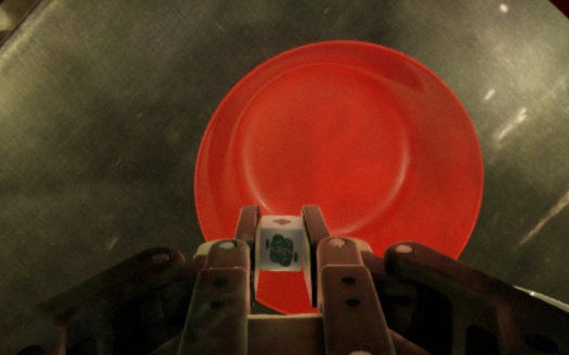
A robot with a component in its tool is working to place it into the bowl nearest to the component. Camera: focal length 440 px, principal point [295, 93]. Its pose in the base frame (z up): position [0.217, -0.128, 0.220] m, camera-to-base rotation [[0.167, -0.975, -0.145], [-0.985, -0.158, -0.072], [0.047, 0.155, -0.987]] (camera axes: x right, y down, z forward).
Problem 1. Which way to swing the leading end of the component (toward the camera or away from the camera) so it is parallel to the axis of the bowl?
toward
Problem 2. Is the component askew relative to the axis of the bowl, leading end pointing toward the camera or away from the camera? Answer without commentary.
away
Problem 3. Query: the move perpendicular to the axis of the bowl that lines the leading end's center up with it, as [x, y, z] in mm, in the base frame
[21.5, -21.1, 0.0]
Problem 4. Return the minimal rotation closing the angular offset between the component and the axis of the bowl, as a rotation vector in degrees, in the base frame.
[1, -6, 0]
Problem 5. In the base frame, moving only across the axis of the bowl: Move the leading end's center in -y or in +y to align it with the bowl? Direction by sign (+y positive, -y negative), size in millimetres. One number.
-21
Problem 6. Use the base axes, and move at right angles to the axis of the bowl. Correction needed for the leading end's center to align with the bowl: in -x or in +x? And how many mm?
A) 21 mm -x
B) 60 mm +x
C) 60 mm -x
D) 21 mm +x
D
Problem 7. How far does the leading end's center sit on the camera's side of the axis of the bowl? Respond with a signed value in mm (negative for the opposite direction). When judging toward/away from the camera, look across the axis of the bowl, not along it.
-13
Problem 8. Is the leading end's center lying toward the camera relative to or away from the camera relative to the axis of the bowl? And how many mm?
away, 13 mm
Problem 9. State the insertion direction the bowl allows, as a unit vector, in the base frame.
[0.00, 0.00, -1.00]
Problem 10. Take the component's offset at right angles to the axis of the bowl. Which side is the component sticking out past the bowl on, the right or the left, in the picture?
left
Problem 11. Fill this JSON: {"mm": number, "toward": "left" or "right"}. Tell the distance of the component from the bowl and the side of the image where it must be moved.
{"mm": 27, "toward": "right"}
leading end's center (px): [280, 234]
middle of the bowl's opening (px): [340, 188]
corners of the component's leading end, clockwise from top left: [261, 214], [301, 215], [299, 254], [259, 253]
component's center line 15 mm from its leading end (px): [281, 249]
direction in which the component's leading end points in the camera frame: [-0.05, -0.05, 1.00]
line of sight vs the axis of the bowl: 23°
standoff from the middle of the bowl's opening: 3 mm
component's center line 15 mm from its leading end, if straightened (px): [281, 253]
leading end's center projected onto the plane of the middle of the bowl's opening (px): [280, 230]
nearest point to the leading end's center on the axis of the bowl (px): [341, 191]
